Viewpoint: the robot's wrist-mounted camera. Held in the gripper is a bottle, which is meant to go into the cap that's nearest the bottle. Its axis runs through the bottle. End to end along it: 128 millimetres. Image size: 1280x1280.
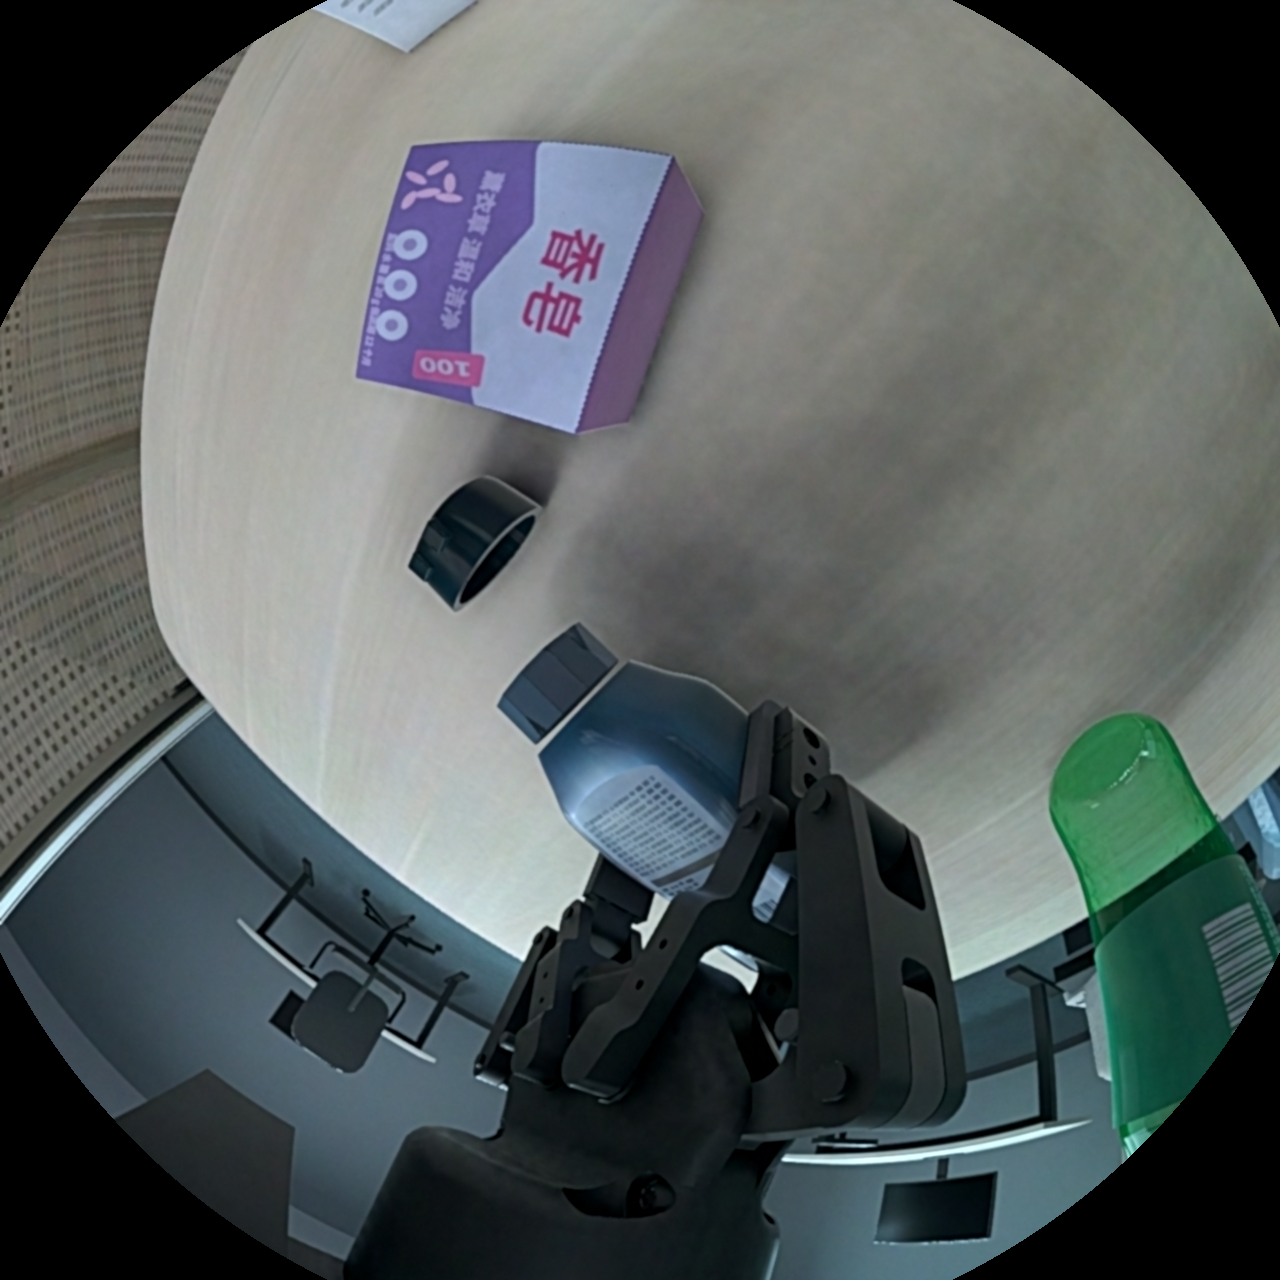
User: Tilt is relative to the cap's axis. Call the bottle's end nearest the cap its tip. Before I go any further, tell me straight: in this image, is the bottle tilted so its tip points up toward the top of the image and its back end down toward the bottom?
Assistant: Yes
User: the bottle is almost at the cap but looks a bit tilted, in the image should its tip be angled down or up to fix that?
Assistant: its tip should be angled down.
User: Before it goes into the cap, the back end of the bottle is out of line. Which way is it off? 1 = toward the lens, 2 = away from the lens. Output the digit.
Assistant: 1
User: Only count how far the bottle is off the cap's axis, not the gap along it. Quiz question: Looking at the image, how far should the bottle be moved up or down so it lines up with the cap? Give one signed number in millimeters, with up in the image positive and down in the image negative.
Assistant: +16.0 mm
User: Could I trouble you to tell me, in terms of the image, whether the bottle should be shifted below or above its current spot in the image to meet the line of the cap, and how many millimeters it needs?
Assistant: Above, 16.0 mm
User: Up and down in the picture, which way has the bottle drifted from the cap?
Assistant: Down
